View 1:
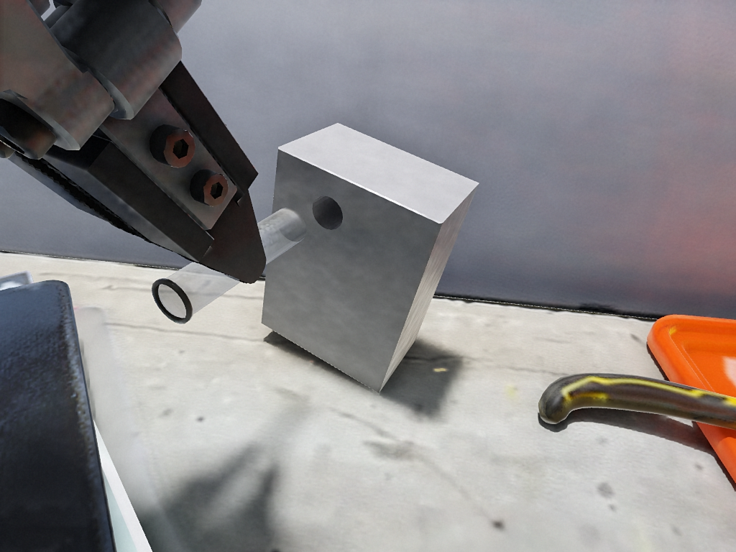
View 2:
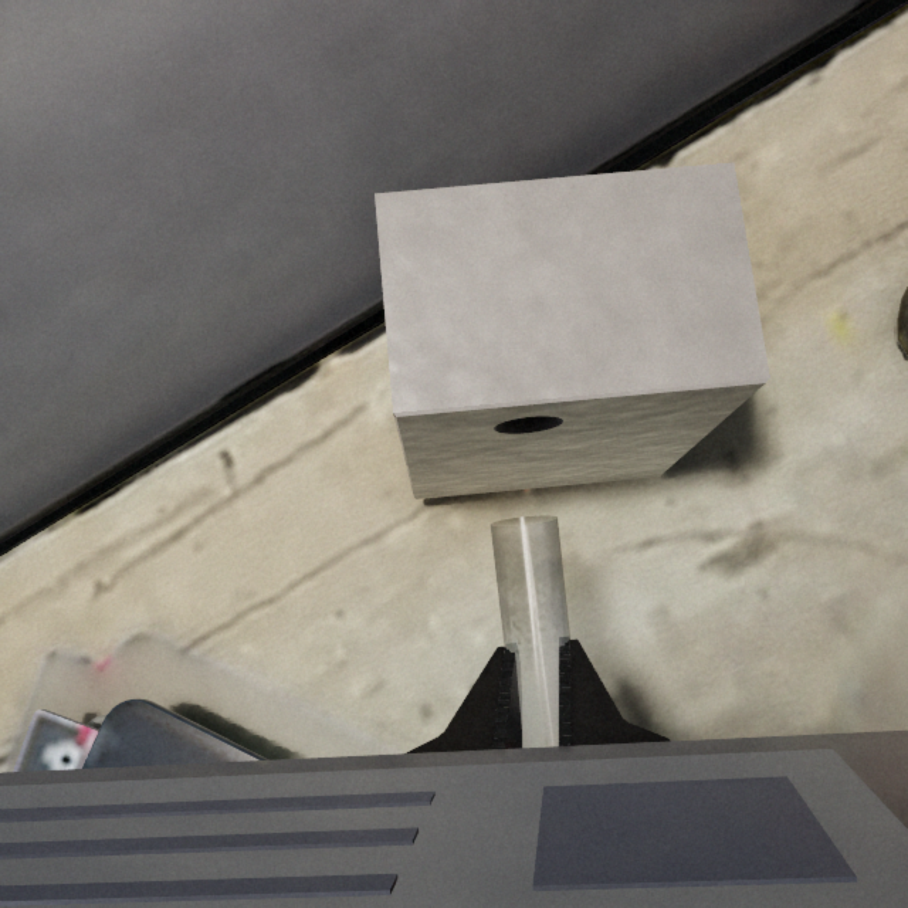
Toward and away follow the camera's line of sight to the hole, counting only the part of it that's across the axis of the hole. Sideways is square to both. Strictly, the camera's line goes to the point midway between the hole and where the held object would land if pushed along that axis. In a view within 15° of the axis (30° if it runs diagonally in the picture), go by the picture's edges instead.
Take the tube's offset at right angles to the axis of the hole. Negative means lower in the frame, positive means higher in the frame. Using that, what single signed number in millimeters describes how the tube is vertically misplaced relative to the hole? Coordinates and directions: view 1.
+3 mm
